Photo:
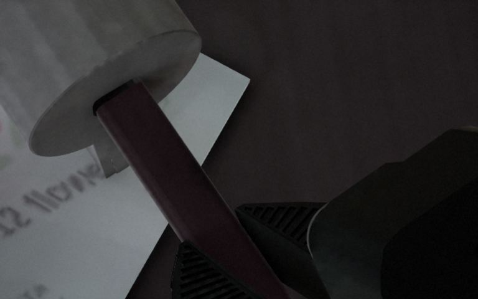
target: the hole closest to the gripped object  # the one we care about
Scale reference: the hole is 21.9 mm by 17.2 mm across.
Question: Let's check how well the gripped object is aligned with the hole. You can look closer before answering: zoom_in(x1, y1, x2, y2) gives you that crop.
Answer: zoom_in(10, 20, 280, 290)
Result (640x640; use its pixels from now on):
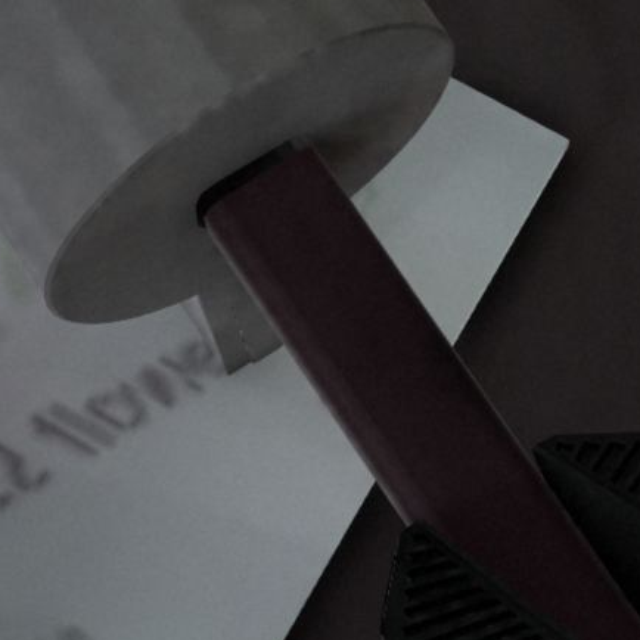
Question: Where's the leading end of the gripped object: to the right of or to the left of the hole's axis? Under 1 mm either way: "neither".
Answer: neither
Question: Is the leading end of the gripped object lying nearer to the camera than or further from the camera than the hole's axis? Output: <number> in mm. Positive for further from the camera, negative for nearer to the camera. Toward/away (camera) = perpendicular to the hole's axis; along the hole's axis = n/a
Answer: -0.6
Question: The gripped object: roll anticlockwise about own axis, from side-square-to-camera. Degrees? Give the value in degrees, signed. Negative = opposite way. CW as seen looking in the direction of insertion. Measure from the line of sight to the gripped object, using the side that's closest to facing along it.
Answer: -7
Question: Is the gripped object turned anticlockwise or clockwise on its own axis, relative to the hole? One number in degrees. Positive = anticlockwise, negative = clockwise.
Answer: 5
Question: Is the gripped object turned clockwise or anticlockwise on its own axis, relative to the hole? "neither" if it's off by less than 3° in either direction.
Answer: Anticlockwise
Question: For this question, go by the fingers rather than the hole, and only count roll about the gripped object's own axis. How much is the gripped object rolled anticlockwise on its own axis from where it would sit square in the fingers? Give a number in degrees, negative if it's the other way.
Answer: 8
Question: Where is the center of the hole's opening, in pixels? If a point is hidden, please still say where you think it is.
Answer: (255, 180)
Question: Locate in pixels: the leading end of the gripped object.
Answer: (261, 191)
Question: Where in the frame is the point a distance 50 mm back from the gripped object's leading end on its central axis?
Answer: (436, 446)
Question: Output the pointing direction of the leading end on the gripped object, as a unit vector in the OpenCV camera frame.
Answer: [-0.56, -0.80, 0.21]
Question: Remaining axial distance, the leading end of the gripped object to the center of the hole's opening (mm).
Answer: 2.3 mm
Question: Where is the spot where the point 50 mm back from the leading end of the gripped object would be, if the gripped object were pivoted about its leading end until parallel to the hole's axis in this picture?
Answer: (435, 445)
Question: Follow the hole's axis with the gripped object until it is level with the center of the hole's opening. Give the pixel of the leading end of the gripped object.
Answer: (253, 180)
